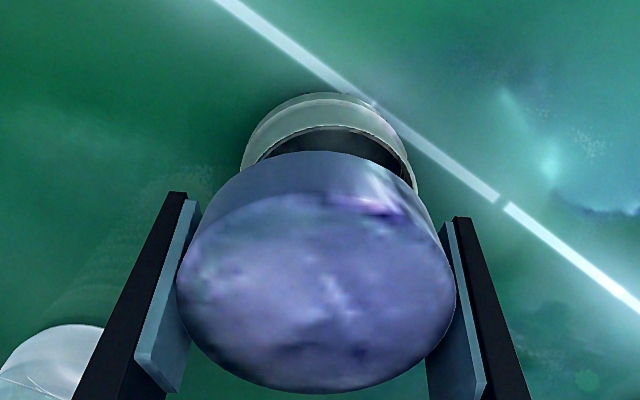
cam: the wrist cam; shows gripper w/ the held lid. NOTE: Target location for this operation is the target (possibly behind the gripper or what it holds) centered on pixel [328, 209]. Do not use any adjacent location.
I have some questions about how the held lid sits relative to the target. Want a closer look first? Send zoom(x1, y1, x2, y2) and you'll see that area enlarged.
zoom(180, 0, 540, 360)
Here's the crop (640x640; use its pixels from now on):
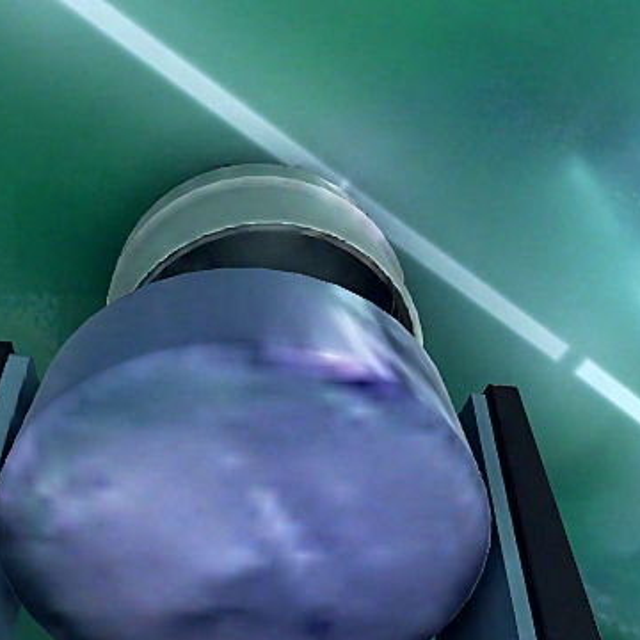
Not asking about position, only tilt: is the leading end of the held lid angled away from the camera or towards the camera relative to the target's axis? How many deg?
Towards, 4°
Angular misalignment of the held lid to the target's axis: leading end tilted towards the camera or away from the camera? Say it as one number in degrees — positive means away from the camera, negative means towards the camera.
-4
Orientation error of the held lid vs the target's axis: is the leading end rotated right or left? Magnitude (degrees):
Right, 4°
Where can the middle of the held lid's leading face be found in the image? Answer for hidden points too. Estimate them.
[243, 457]
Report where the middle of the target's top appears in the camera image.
[264, 371]
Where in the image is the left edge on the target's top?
[104, 389]
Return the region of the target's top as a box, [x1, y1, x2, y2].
[103, 215, 422, 498]
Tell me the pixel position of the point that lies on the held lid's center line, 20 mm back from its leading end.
[240, 562]
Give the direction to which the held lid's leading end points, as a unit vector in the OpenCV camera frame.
[0.01, -0.54, 0.84]
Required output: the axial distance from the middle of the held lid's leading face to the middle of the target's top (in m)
0.0254 m
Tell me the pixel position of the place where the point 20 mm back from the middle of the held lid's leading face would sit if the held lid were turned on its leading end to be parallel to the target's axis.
[249, 553]
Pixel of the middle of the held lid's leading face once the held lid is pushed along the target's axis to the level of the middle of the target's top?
[237, 374]
